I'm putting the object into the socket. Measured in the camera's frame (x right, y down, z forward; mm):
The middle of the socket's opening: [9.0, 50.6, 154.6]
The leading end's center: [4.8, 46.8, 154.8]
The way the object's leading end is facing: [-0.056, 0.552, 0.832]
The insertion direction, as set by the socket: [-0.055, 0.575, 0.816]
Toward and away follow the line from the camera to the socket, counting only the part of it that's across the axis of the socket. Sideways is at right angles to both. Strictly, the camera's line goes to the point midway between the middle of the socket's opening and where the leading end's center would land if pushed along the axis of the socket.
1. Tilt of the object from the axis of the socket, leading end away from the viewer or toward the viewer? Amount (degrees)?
1.5 degrees away
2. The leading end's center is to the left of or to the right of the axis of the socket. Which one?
left
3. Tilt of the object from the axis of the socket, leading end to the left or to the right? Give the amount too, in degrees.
0.5 degrees left
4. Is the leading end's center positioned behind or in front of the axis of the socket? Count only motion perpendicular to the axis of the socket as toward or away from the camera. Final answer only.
behind
